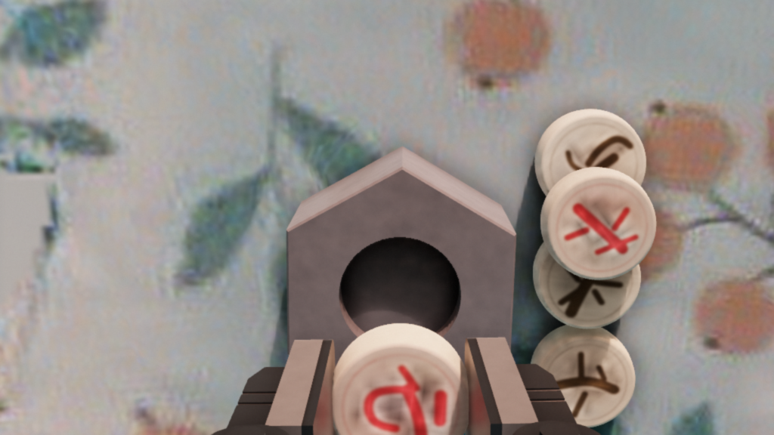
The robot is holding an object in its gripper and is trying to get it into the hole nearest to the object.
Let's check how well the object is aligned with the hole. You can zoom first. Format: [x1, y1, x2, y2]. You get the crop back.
[290, 115, 610, 435]
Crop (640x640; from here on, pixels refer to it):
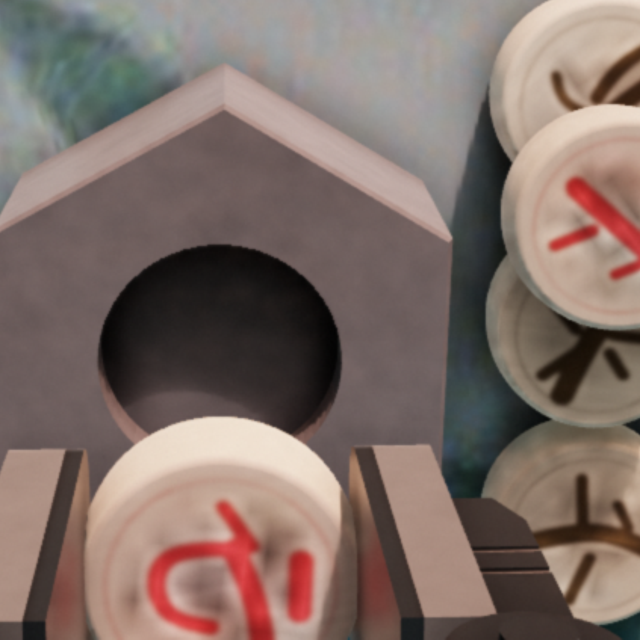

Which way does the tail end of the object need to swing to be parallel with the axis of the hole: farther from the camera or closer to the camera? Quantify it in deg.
0 deg

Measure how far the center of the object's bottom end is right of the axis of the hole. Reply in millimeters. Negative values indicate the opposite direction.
0.2

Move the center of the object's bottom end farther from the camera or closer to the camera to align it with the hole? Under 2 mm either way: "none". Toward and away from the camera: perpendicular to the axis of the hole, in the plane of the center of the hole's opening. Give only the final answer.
Closer

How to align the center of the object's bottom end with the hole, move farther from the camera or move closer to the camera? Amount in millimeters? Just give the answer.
7.2 mm closer

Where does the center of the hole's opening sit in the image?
(219, 362)

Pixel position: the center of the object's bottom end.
(220, 539)

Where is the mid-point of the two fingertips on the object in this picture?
(220, 582)

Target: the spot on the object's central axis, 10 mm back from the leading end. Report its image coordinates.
(220, 587)

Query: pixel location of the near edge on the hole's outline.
(220, 244)

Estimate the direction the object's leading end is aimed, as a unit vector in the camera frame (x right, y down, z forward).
[0.01, -0.23, 0.97]

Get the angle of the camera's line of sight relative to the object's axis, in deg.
24

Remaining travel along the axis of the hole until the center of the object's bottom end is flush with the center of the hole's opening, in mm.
30.1 mm

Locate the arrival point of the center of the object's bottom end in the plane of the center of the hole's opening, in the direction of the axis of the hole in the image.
(220, 426)

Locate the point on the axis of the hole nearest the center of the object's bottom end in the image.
(218, 465)

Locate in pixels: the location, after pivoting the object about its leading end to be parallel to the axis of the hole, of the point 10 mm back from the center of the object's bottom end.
(219, 587)
